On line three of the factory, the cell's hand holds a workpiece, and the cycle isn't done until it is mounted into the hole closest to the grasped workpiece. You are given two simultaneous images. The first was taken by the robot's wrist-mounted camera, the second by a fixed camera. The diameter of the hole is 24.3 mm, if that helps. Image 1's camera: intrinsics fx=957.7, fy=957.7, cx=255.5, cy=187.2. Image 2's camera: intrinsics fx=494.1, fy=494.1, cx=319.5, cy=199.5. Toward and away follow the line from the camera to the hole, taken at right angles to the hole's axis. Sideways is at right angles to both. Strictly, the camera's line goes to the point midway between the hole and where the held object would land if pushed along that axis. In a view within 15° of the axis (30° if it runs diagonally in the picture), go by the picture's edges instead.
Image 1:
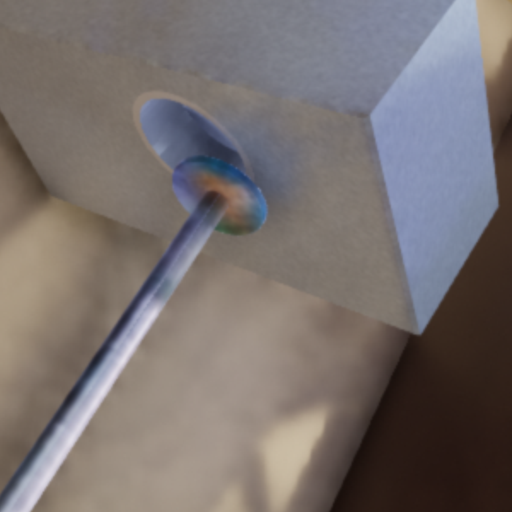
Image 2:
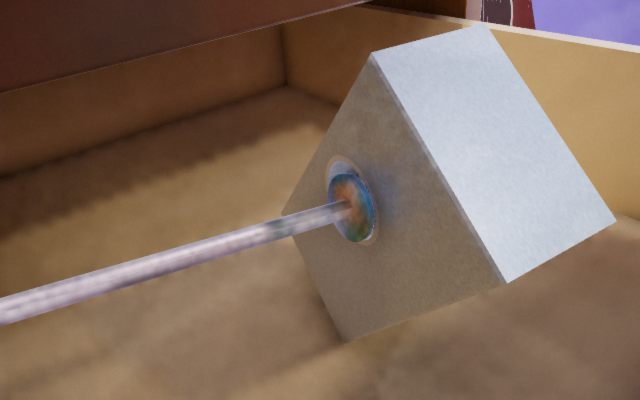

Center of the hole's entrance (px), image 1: x=192, y=148
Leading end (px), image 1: x=221, y=192
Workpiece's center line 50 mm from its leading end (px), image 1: x=71, y=419
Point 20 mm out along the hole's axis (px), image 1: x=127, y=223
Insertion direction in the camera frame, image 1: [0.54, -0.69, 0.48]
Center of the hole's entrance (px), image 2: x=350, y=201
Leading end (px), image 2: x=352, y=206
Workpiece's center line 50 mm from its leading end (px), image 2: x=169, y=261
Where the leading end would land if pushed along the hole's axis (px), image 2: x=367, y=200
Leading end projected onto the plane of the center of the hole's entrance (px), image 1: x=236, y=174
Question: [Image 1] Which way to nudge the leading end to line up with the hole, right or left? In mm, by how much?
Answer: Left, 9.4 mm
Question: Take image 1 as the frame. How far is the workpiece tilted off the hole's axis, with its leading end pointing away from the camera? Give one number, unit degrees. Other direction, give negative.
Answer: 8
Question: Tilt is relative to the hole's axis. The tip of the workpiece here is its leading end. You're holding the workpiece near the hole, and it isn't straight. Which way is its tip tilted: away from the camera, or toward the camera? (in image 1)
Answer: away
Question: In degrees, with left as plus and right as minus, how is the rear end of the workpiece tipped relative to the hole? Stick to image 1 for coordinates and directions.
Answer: -4°
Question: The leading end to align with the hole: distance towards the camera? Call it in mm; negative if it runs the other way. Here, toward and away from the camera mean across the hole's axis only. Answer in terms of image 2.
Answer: -9.8
